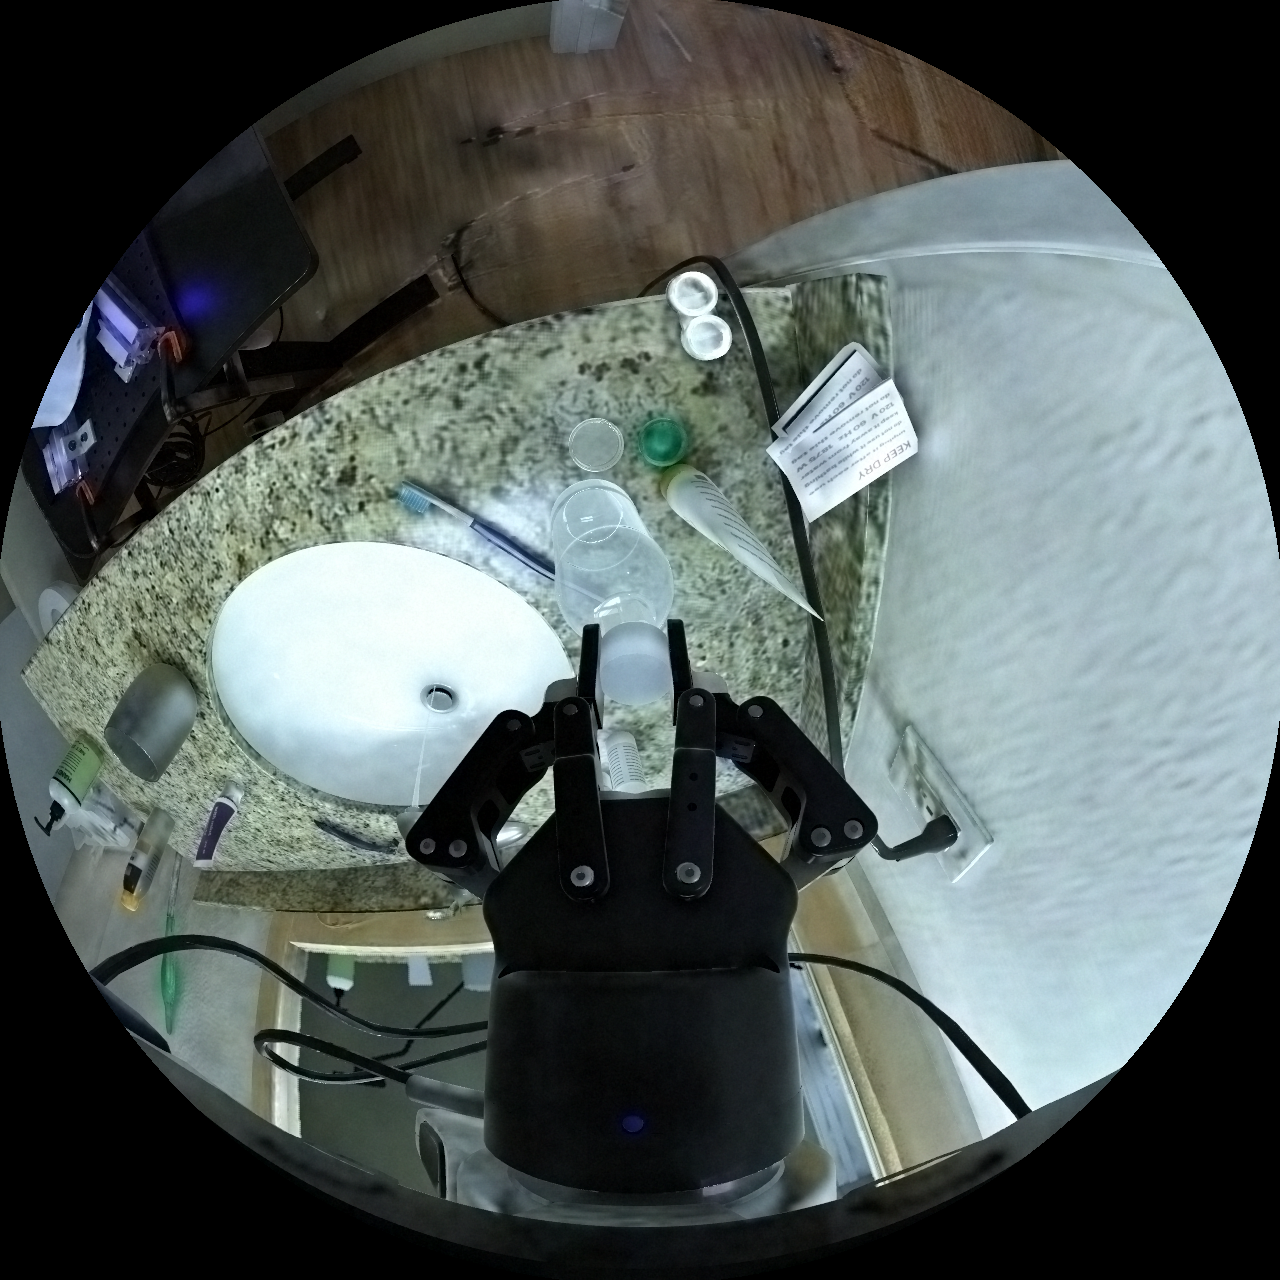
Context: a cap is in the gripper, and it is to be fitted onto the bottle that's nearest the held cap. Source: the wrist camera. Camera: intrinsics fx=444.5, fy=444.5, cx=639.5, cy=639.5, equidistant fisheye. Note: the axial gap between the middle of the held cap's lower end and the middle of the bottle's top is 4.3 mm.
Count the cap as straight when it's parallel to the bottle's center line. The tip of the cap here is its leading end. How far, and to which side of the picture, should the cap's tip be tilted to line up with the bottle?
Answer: 10° to the left
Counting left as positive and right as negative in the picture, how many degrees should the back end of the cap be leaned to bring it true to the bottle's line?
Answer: -10°
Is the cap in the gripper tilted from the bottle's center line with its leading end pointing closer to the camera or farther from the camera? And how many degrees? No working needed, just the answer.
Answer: Closer, 2°
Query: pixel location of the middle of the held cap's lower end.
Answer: [634, 649]
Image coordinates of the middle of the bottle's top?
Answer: [632, 643]
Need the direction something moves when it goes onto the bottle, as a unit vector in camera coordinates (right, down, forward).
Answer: [-0.19, -0.57, 0.80]
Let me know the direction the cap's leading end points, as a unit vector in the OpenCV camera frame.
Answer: [-0.03, -0.64, 0.77]
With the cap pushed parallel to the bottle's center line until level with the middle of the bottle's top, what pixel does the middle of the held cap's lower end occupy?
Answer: [632, 643]
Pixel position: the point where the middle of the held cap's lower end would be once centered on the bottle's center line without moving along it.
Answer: [634, 649]
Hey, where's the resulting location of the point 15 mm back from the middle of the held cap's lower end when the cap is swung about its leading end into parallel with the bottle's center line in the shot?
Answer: [641, 672]
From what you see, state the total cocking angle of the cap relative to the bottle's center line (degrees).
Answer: 10°
